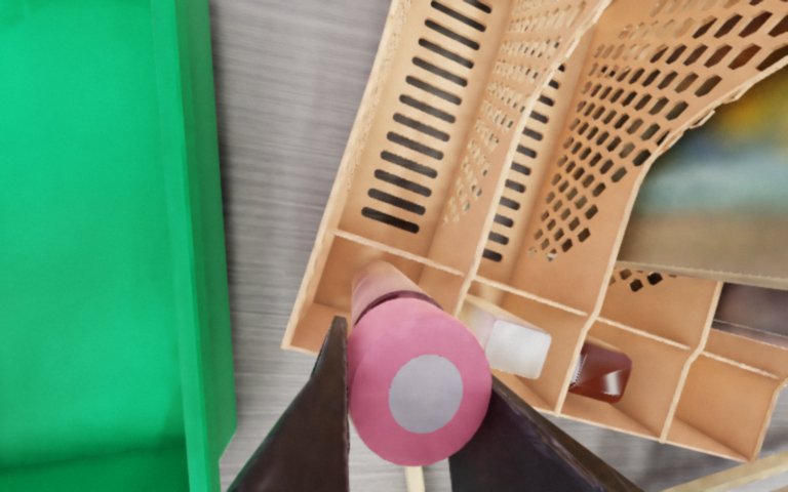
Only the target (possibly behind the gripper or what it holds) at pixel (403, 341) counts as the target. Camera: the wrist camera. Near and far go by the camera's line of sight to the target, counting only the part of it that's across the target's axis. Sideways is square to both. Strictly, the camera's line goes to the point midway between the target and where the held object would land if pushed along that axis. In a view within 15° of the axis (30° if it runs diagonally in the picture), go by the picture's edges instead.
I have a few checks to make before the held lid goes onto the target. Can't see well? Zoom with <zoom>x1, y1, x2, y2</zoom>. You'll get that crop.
<zoom>280, 250, 480, 450</zoom>
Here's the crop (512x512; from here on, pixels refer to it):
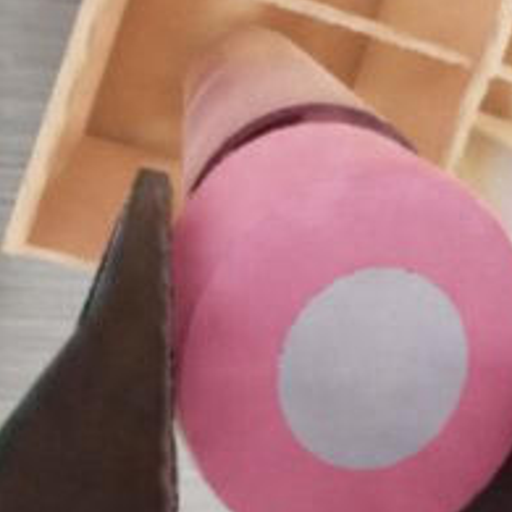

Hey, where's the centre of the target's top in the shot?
[314, 233]

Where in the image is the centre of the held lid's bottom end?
[317, 275]

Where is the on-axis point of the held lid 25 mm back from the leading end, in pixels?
[375, 368]

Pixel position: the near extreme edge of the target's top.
[263, 113]

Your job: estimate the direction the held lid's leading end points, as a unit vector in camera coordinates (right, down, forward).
[-0.22, 0.00, 0.98]

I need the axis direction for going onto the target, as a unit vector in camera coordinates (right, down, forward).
[-0.15, -0.05, 0.99]

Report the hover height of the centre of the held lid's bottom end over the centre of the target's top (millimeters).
7.8 mm

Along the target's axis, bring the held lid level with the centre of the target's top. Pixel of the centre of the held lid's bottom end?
[308, 252]

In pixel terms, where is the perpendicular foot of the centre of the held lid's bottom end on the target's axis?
[324, 255]

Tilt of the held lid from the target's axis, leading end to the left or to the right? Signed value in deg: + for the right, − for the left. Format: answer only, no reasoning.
-5

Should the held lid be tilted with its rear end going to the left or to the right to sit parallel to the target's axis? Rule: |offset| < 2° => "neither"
Left

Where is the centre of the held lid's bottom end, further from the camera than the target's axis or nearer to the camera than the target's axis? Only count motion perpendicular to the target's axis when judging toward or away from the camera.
Further

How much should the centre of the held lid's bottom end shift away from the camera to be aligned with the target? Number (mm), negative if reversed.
-2.2

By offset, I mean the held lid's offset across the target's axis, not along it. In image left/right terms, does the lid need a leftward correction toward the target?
No

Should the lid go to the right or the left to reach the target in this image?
The right
